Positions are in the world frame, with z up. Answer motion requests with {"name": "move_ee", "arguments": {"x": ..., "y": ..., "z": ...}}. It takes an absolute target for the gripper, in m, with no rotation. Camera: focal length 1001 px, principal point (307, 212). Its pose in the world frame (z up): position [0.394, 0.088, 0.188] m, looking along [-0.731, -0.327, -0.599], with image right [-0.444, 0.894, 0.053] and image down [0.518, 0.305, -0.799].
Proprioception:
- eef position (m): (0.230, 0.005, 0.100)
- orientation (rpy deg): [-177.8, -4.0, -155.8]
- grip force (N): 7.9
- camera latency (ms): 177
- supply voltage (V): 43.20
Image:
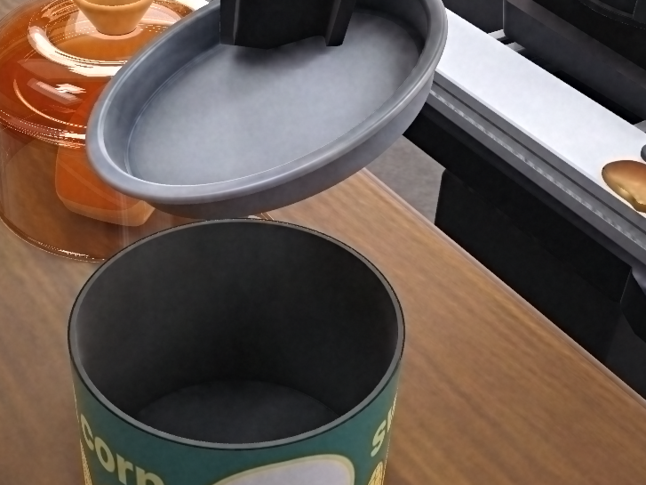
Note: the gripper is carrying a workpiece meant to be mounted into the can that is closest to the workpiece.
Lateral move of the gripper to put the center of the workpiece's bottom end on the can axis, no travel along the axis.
{"name": "move_ee", "arguments": {"x": 0.244, "y": 0.006, "z": 0.100}}
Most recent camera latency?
177 ms
